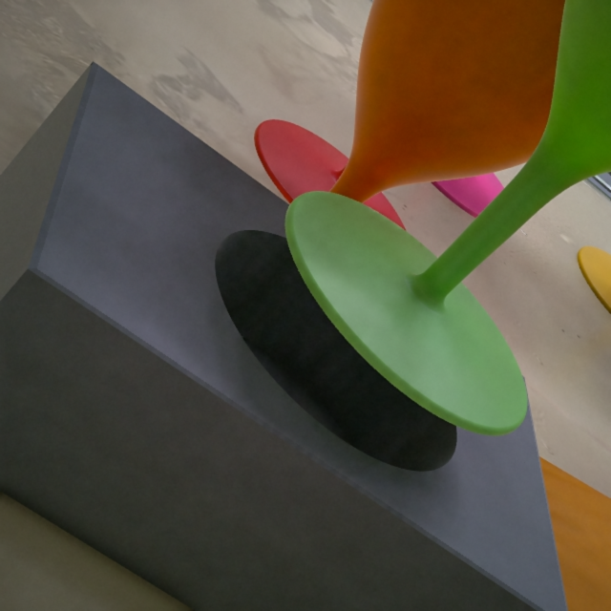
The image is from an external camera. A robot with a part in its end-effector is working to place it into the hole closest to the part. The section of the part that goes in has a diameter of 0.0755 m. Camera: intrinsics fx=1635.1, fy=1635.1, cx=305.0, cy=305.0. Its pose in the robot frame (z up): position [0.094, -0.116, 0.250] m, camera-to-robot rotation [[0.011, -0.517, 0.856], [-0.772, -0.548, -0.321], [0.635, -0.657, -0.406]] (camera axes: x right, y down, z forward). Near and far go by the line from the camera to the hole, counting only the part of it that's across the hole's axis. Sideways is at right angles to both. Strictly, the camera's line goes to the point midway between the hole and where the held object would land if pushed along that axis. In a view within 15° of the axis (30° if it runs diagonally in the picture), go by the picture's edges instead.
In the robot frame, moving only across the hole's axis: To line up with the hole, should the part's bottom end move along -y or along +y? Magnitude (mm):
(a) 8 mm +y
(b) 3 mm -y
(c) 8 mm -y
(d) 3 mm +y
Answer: d

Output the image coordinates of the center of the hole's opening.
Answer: [339, 346]

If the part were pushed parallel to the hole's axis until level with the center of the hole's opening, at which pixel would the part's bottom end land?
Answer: [348, 369]

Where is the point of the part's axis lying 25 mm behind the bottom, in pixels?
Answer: [477, 241]

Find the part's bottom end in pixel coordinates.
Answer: [406, 312]

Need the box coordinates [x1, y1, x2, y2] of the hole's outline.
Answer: [215, 230, 456, 471]

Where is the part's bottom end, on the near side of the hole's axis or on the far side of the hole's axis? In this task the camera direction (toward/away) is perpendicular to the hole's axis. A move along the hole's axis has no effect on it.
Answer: near side

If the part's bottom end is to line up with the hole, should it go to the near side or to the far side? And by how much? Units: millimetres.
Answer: 6 mm to the far side

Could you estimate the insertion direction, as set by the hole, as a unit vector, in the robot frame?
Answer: [0.00, 0.00, -1.00]

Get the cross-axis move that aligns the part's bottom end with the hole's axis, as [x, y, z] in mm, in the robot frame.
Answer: [7.6, 2.8, 0.0]
